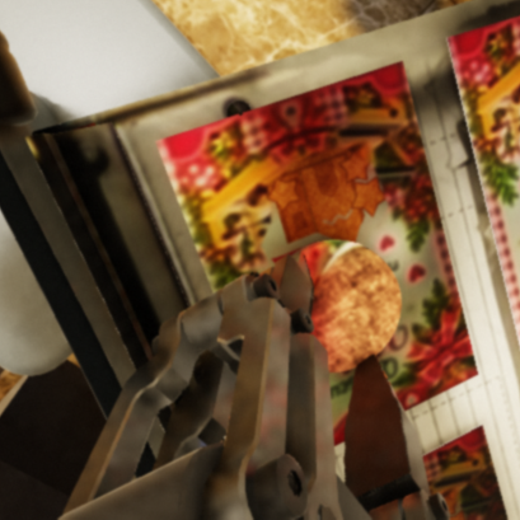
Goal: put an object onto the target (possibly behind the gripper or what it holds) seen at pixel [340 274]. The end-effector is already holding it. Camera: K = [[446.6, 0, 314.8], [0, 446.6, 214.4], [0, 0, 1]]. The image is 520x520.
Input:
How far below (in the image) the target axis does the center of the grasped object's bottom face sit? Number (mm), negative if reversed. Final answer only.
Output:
+8.5
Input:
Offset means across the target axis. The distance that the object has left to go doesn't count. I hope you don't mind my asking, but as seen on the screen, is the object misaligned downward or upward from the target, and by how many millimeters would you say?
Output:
Downward, 8.5 mm
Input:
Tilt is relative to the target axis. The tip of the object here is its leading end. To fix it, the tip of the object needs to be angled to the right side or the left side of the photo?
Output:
It needs to be angled to the left side.
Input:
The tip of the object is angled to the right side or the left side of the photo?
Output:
It is angled to the right side.
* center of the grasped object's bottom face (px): (332, 305)
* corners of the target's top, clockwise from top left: (152, 136), (403, 60), (480, 378), (281, 473)
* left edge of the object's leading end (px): (264, 308)
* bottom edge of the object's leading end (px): (331, 367)
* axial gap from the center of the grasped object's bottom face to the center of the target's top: 11.4 mm
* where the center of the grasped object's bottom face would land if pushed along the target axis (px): (324, 295)
